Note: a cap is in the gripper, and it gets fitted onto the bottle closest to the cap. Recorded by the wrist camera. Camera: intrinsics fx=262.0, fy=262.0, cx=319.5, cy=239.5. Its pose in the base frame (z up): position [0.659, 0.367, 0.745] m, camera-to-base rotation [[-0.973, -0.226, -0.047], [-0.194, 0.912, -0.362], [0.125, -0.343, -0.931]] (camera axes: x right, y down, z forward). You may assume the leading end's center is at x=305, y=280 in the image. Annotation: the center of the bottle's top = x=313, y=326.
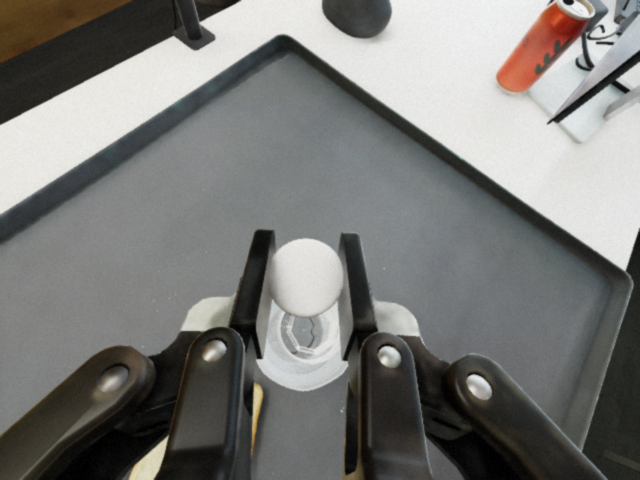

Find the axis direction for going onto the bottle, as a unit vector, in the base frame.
[0.00, 0.00, -1.00]
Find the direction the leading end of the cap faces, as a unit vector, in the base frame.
[-0.03, -0.13, -0.99]
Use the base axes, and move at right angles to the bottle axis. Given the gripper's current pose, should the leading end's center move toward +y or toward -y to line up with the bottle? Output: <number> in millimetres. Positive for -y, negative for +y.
-15
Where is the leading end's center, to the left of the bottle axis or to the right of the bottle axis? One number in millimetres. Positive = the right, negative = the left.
-5
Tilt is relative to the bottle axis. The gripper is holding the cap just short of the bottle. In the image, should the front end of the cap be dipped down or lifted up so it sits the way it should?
down
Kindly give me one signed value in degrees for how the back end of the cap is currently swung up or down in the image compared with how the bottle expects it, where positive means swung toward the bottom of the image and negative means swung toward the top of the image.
+7°
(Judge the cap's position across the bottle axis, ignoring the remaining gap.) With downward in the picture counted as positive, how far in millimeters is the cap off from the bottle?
-16 mm
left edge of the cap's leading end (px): x=269, y=279
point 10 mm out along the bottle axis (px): x=316, y=325
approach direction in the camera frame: [-0.13, 0.34, 0.93]
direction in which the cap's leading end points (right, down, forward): [-0.07, 0.23, 0.97]
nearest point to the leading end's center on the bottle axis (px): x=317, y=325
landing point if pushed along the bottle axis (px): x=303, y=286
